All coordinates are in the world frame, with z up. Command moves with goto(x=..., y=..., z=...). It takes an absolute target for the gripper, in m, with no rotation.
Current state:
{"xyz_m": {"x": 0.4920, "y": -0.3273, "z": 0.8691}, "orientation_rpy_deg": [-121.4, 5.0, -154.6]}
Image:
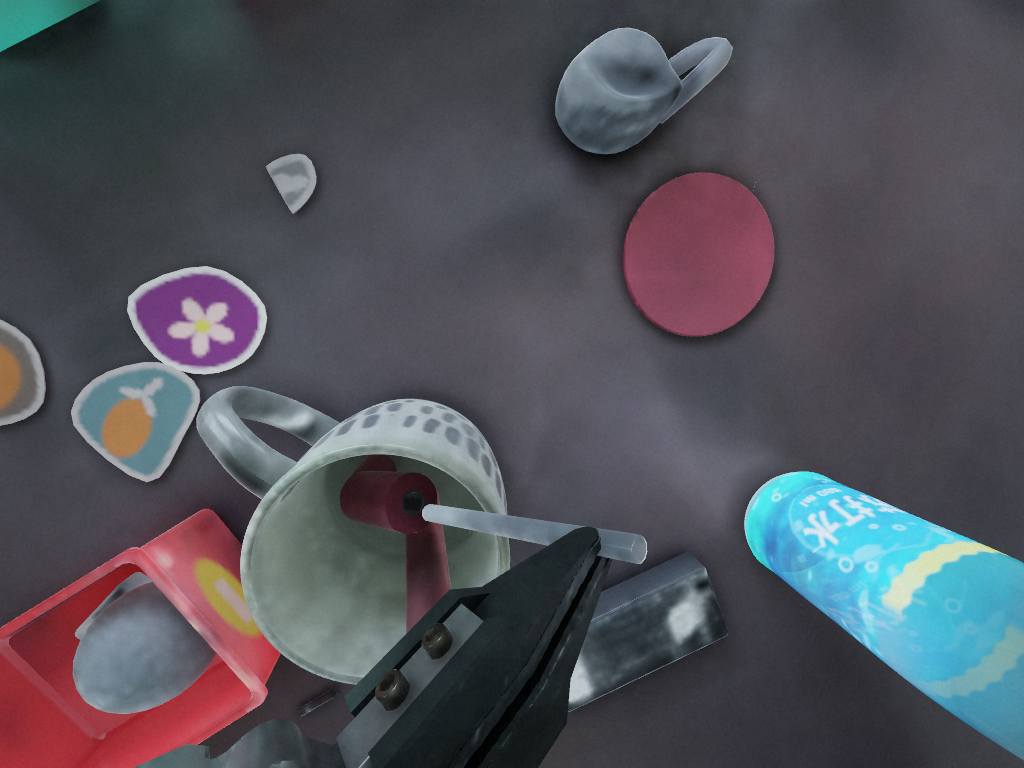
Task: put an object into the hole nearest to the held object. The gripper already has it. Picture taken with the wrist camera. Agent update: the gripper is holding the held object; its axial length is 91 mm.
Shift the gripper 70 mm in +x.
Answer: goto(x=0.5620, y=-0.3273, z=0.8691)
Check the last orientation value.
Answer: [-121.4, 5.0, -154.6]
